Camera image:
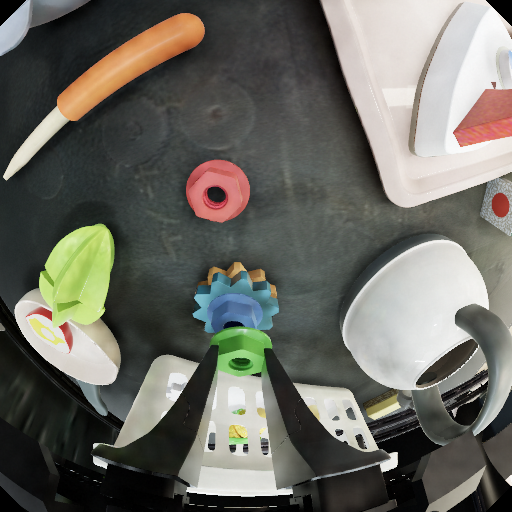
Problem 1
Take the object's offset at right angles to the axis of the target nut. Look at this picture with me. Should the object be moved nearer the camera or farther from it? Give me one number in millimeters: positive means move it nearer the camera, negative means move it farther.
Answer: +2.7 mm
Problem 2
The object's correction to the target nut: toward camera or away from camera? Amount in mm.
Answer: Toward camera, 2.7 mm.
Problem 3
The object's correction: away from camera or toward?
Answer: Toward the camera.
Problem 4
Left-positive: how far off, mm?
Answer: -4.1 mm
